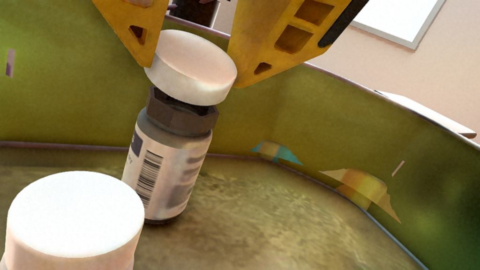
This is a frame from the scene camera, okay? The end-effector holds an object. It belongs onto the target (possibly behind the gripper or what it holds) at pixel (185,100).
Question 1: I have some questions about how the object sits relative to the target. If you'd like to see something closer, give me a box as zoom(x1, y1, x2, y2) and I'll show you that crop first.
zoom(110, 10, 240, 140)
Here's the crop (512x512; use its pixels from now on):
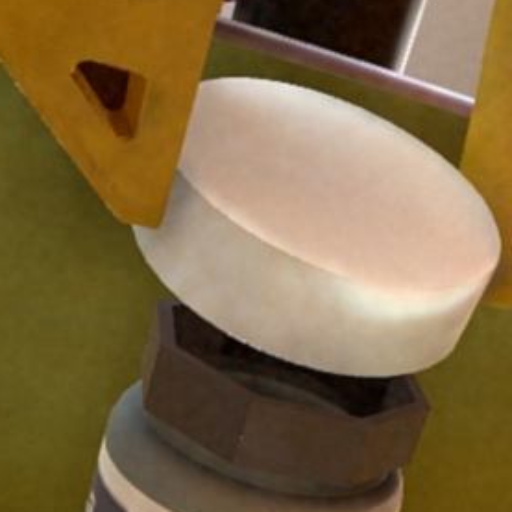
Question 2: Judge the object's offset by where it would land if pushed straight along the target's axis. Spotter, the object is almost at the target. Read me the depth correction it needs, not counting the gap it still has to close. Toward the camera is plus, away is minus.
+5.5 mm
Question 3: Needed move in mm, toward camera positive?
5.5 mm
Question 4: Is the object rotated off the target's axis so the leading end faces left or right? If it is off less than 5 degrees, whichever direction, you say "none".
none
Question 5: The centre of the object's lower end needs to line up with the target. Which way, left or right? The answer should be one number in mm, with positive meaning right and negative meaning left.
1.7
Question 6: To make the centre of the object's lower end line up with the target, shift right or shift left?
Right
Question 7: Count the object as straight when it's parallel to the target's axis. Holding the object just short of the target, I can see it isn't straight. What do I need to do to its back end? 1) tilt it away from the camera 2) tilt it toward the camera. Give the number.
1
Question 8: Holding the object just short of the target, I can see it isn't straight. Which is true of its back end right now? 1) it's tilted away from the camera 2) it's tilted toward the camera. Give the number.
2
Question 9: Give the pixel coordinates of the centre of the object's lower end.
(304, 267)
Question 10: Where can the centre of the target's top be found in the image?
(295, 354)
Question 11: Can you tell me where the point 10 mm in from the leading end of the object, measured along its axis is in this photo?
(339, 180)
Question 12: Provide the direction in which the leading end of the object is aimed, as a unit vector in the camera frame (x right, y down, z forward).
[-0.43, 0.69, 0.58]
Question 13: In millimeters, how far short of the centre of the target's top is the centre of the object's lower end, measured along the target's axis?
6.9 mm
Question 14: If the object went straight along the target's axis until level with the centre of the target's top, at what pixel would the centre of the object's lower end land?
(284, 330)
